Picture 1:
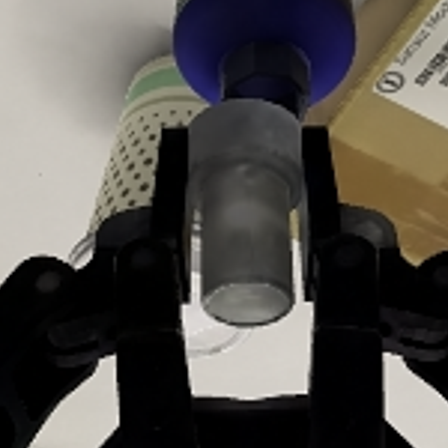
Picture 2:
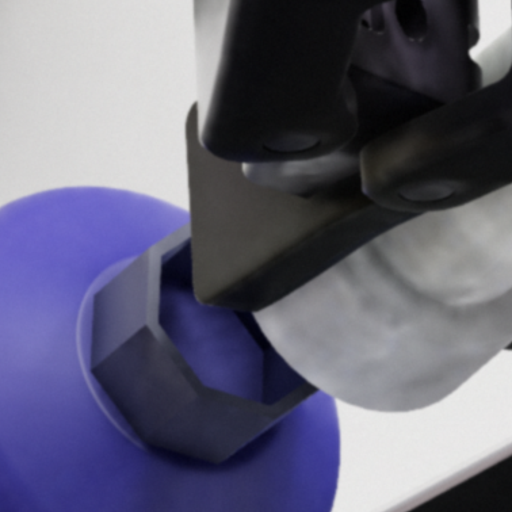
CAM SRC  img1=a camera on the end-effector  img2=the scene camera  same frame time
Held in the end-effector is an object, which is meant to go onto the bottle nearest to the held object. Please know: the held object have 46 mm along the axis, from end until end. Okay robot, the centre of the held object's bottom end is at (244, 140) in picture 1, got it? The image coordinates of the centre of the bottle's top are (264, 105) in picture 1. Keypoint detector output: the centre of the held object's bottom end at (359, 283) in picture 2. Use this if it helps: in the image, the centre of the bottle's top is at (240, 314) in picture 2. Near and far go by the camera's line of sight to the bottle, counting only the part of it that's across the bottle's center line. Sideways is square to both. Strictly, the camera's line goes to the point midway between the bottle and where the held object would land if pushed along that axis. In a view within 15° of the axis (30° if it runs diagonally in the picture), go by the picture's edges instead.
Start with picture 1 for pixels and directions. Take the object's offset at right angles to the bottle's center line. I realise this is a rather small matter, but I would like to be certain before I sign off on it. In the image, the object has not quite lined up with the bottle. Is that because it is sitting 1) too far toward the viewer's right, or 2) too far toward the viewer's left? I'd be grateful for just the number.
2
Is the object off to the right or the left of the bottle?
It's off to the left.
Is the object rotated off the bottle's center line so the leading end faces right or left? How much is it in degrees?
Left, 1 deg
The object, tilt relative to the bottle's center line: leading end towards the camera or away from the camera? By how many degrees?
0 deg
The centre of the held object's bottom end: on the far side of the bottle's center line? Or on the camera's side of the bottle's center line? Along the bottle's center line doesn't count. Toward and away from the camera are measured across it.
Camera's side
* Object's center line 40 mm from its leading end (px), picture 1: (247, 282)
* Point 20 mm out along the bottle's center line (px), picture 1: (266, 164)
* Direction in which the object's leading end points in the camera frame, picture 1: [-0.10, -0.76, 0.64]
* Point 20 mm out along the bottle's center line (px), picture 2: (340, 231)
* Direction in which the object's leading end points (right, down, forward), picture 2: [-0.51, 0.41, 0.76]
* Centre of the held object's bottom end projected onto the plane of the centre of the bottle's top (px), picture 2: (285, 342)
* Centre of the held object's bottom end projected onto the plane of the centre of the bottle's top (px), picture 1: (244, 98)
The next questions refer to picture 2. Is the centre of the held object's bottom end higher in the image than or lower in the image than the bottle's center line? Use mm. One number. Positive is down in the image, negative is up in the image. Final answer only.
5.2
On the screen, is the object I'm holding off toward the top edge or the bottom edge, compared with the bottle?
bottom
